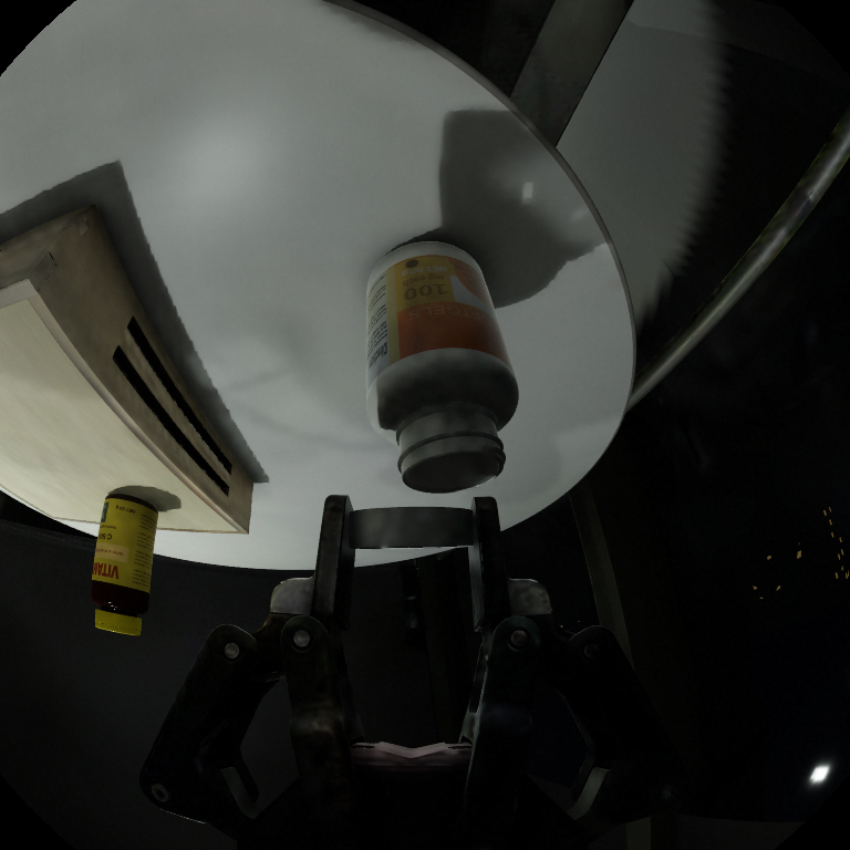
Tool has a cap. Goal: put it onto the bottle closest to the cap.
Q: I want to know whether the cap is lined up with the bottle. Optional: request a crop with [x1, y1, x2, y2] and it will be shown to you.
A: [250, 350, 570, 670]
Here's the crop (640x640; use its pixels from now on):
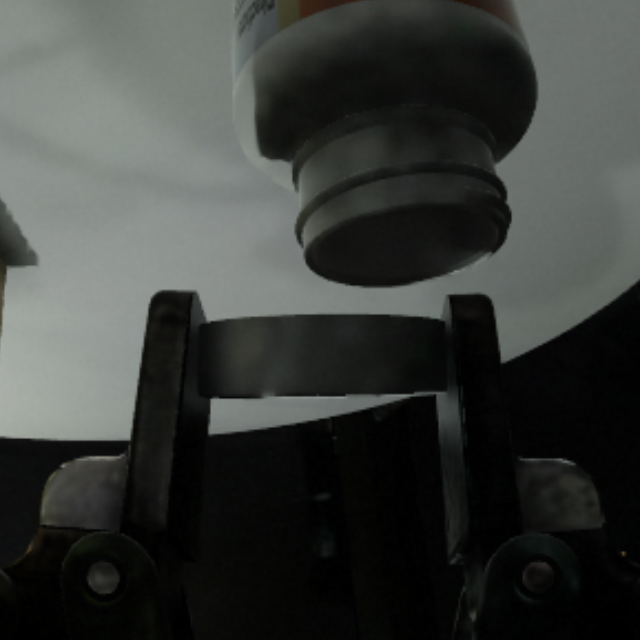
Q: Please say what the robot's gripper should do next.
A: Swing the cap's back end 5 deg right and 12 deg toward the camera, pivoting on its leading end. Shift the cap 15 mm right and 1 mm away from the camera. Then push it straight on.
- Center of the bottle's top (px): [406, 251]
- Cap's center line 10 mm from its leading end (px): [323, 390]
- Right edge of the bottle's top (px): [508, 238]
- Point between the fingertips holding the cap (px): [322, 318]
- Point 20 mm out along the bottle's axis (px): [422, 364]
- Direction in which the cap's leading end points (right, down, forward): [-0.02, -0.94, 0.33]
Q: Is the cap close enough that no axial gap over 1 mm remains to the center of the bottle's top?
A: No
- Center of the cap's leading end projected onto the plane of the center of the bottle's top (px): [315, 257]
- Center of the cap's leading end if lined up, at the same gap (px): [416, 321]
